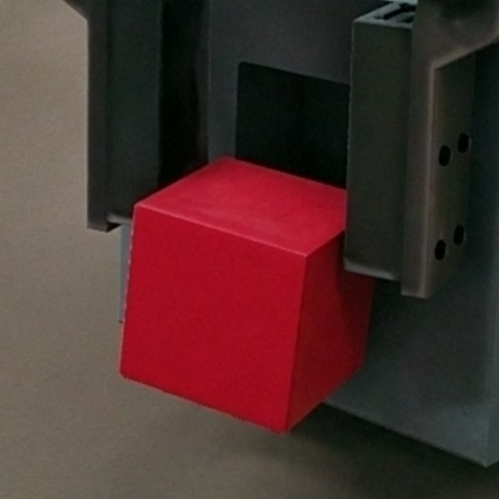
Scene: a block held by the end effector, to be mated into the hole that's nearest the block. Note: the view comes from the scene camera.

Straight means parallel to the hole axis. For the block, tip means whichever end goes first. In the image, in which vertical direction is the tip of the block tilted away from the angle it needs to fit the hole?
Up
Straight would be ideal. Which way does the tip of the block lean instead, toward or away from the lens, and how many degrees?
Away from the lens, 14°
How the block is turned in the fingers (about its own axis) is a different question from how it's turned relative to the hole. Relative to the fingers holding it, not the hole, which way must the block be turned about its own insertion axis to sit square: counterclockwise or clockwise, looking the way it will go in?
Counterclockwise
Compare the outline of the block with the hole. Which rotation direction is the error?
Clockwise
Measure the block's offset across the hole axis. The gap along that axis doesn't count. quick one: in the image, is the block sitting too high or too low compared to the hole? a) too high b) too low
b
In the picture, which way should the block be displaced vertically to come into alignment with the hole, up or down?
Up
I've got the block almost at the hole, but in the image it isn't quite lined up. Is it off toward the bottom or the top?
bottom
